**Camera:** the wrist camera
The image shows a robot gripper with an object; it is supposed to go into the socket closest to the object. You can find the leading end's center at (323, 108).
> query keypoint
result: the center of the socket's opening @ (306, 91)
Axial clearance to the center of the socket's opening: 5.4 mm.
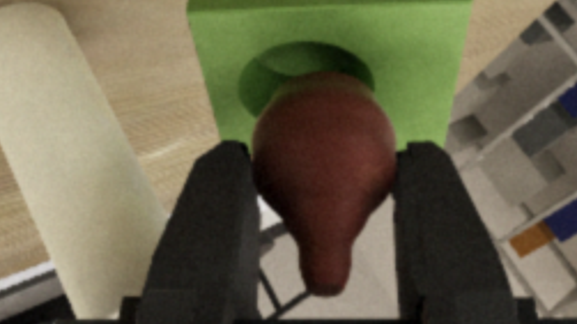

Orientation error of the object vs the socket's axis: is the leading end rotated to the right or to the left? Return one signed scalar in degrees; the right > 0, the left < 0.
0
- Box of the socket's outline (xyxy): [238, 41, 374, 133]
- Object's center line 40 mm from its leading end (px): (325, 266)
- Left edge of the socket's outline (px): (238, 91)
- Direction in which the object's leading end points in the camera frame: [0.01, -0.75, 0.66]
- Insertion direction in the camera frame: [0.00, -0.76, 0.65]
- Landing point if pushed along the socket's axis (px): (322, 91)
